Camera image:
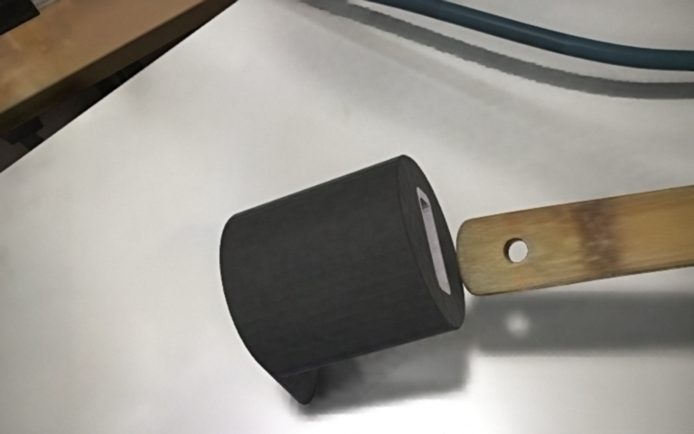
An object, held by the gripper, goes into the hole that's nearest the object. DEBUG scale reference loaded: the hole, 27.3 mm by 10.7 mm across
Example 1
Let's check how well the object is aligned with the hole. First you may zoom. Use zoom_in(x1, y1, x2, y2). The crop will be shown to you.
zoom_in(340, 80, 690, 430)
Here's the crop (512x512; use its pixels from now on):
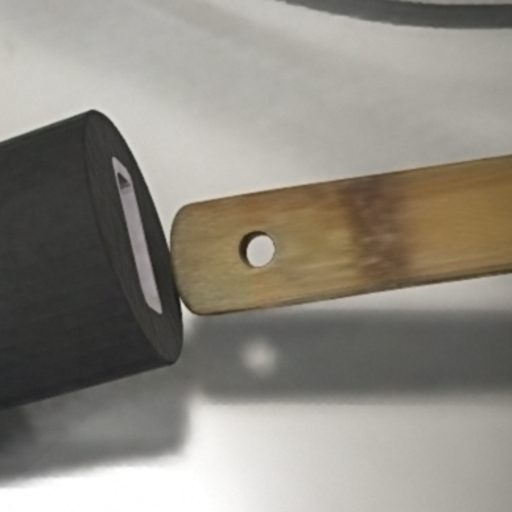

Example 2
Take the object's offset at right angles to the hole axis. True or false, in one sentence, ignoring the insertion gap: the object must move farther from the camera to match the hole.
False, it must not move farther from the camera.

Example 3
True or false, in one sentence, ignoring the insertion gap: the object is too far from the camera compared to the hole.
True, it is too far from the camera.

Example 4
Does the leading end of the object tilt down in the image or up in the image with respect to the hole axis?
up

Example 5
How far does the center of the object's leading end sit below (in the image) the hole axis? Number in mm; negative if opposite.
+8

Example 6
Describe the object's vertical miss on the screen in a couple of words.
Too far down

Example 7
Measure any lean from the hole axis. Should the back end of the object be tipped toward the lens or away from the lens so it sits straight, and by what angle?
Away from the lens, 3°

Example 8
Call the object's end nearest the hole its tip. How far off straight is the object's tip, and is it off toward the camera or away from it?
3°, away from the camera

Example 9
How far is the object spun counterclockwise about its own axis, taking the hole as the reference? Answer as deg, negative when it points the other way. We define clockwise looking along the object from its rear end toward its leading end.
+10
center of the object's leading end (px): (173, 264)
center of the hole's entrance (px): (137, 234)
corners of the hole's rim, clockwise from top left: (115, 169), (131, 184), (158, 300), (143, 288)
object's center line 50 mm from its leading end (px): (409, 229)
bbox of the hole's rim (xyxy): [115, 169, 158, 300]
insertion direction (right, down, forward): [-0.90, 0.30, 0.31]
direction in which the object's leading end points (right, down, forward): [-0.92, 0.16, 0.36]
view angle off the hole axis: 77°
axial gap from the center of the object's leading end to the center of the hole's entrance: 3 mm
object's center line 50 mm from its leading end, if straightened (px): (401, 194)
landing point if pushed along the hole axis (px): (158, 268)
